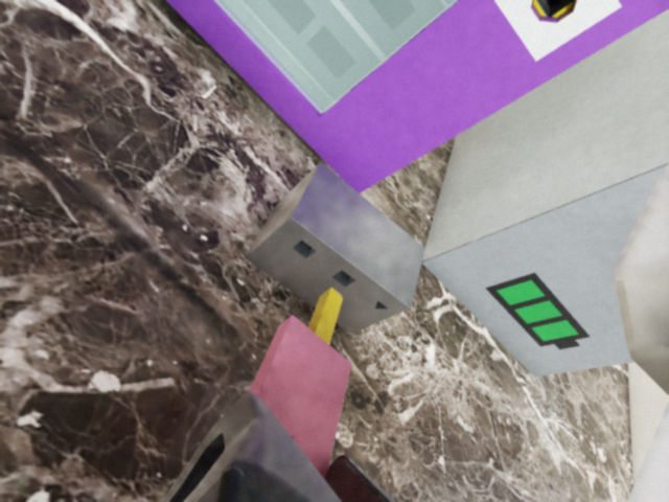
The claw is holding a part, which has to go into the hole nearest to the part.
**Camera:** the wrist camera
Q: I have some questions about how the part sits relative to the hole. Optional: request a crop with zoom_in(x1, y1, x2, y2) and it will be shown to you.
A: zoom_in(260, 200, 410, 350)
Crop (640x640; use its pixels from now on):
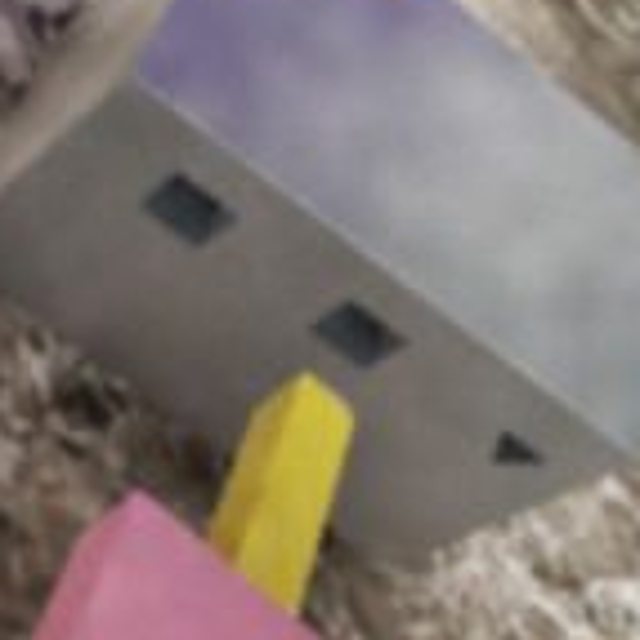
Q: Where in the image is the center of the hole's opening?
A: (356, 335)
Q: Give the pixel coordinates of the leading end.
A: (309, 398)
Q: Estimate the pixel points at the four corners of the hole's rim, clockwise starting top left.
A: (305, 327), (350, 299), (409, 343), (363, 370)
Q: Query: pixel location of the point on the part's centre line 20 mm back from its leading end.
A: (265, 530)
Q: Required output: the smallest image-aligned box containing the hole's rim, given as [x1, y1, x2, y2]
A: [305, 299, 409, 370]
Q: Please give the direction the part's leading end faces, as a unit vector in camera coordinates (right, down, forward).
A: [0.19, -0.50, 0.85]
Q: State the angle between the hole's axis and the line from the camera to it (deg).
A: 53
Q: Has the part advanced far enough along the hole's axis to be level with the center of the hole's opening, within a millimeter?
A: No
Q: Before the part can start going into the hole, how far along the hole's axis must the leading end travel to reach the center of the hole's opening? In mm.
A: 12.9 mm
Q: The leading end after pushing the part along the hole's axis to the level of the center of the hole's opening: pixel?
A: (349, 298)
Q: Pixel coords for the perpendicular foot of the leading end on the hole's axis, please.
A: (318, 434)
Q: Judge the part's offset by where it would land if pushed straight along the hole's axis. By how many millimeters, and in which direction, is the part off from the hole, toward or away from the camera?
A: 5.3 mm toward the camera
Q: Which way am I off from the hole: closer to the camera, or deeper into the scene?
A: Closer to the camera.
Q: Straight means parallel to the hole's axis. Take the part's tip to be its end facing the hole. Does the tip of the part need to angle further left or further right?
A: Further right
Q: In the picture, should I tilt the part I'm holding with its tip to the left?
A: No
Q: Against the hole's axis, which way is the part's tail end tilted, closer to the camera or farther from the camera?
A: Closer
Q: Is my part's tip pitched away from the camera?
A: Yes.
